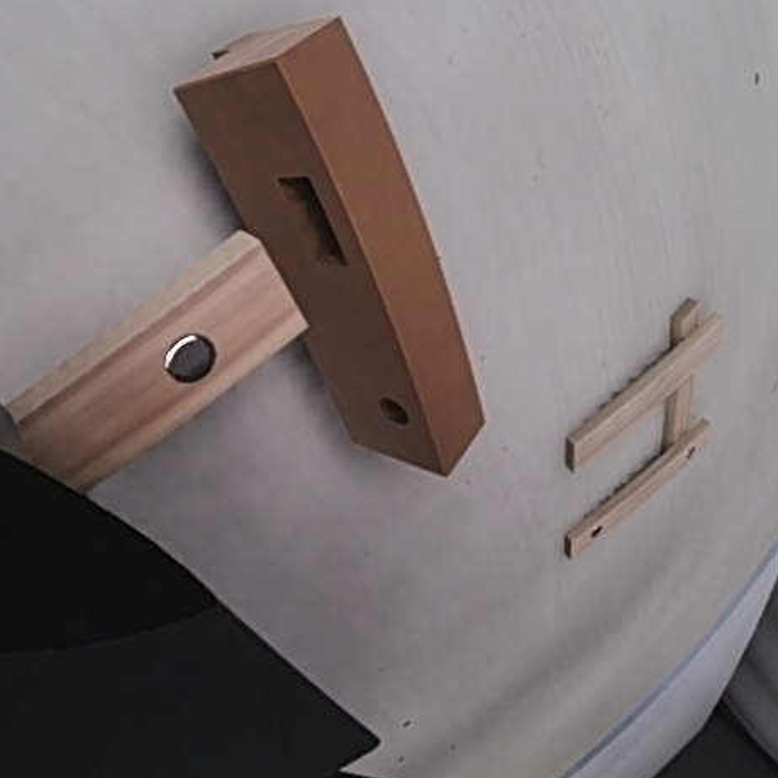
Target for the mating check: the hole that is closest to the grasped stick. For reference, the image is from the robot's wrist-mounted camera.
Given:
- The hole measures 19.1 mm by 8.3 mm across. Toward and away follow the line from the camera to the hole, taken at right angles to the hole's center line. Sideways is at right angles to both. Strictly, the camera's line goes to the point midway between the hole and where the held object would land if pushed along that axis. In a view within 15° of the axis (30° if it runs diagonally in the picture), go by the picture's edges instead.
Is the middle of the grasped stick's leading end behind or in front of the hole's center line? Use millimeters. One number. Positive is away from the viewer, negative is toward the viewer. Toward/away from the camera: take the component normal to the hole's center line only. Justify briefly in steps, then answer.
Leading end at (275, 278), hole at (313, 222)
Gap along the axis ≈ 19.3 mm
Pushed straight in, it lands at (346, 209)
Its miss has a component of 32.2 px toward the viewer
Scale that way ≈ 3.34 px/mm
Offset = 32.2 / 3.34 = 9.6 mm
=> -9.6

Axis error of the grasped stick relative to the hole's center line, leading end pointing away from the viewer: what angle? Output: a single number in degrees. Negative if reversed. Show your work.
If it were straight, the grasped stick would be seen about 61° from end-on
It's seen about 77° from end-on
Its back end leans 77 - 61 = 16° away from the viewer, so its leading end points toward the viewer
=> -16

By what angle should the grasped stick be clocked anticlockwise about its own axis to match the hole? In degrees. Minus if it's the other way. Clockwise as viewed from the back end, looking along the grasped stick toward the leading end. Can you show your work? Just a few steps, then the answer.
Across its leading end, its midline runs from (249, 234) to (299, 319)
Matched to the hole, that would run from (248, 233) to (299, 319)
So it's rolled about 2° clockwise
=> 2

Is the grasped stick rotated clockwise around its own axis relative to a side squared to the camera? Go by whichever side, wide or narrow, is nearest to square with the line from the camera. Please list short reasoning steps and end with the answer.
Across its leading end, its midline runs from (249, 234) to (299, 319)
Square to the camera, that would run from (240, 233) to (310, 323)
So it's rolled about 31° clockwise
=> yes

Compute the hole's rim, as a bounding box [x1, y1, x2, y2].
[277, 176, 348, 265]

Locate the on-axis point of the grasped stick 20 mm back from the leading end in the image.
(172, 357)

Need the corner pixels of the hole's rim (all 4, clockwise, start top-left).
(277, 178), (308, 176), (348, 265), (317, 262)

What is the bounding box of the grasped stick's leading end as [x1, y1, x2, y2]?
[239, 228, 309, 326]
